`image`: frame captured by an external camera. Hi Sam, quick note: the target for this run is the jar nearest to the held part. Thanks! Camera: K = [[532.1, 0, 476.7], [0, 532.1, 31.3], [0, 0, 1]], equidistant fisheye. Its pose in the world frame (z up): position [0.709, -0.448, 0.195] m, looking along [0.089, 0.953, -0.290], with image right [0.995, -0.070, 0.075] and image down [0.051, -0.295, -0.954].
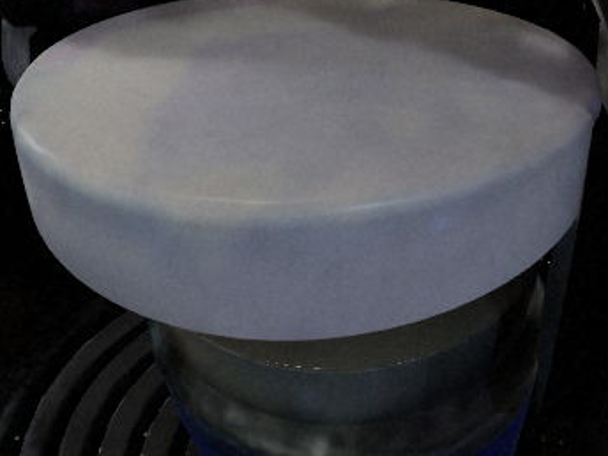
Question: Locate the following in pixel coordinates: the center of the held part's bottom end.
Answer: x=307, y=135

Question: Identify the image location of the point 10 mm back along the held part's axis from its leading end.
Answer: x=302, y=55

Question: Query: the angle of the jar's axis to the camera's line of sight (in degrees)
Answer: 53.7

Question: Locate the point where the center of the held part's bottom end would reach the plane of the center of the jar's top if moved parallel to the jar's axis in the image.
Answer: x=315, y=238

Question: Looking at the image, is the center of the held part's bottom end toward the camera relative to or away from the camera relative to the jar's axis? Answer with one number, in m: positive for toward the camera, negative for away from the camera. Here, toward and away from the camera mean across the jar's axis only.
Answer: 0.0064

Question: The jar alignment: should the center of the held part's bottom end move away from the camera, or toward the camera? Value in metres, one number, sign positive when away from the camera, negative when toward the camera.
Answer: 0.0064

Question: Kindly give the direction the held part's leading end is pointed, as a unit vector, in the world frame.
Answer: [0.01, -0.03, -1.00]

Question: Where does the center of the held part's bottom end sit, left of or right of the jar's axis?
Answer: left

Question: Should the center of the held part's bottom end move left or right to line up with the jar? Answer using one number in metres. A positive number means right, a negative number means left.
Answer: 0.0038

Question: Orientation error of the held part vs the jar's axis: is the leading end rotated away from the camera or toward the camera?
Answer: toward

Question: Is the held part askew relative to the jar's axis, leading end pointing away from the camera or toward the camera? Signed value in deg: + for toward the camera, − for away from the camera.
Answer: 1.7

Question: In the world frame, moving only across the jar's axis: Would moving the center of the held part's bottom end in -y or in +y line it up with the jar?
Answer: +y

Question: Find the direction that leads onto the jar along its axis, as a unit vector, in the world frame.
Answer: [0.00, 0.00, -1.00]
